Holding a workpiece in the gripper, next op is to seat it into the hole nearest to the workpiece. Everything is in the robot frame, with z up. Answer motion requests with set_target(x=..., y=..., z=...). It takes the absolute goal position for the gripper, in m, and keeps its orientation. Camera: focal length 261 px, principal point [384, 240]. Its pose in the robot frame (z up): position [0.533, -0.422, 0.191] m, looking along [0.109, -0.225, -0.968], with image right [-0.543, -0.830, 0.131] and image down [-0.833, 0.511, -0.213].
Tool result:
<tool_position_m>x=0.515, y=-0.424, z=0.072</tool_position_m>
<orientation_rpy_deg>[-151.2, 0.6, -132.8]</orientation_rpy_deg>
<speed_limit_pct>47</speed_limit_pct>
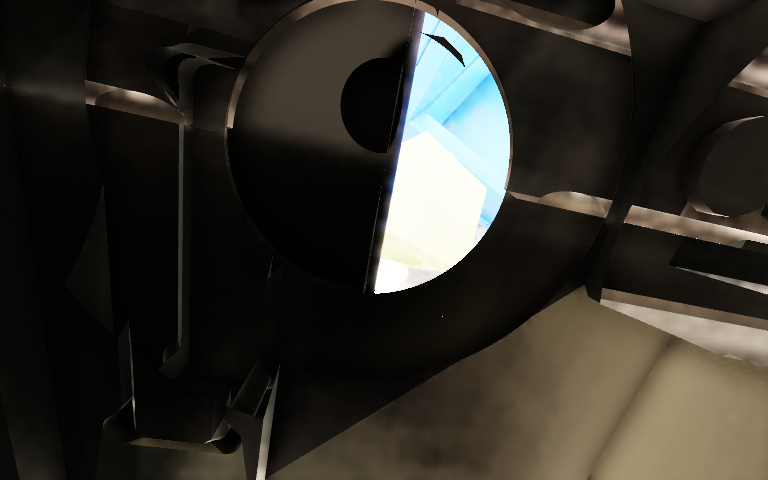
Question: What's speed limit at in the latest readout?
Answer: 47%

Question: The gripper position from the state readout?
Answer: x=0.515, y=-0.424, z=0.072
